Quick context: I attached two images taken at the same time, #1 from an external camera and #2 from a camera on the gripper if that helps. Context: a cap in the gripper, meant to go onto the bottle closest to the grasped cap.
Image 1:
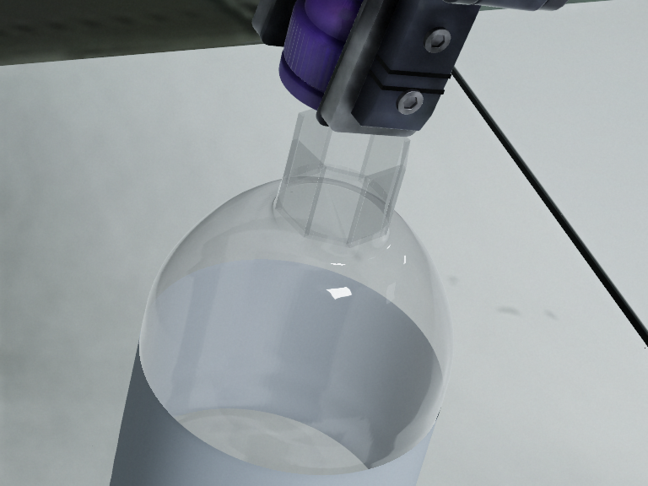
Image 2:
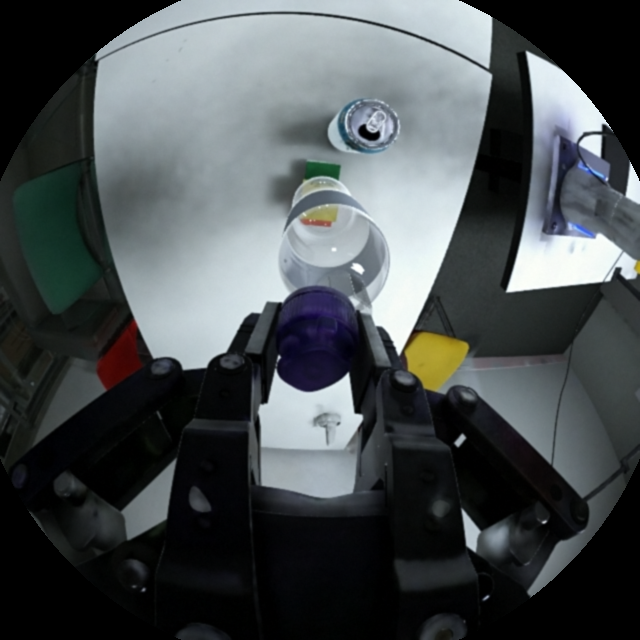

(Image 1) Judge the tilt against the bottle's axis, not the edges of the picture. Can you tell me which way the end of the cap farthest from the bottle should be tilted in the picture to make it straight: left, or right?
Right
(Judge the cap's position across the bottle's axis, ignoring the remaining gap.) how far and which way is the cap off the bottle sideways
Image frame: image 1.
3.5 mm left
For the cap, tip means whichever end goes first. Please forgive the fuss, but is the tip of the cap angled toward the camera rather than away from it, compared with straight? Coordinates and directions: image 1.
Yes
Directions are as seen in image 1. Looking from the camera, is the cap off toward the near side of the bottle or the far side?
Far side
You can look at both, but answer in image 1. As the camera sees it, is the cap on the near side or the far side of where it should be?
the far side
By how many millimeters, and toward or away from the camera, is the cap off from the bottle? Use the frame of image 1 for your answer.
13.2 mm away from the camera.
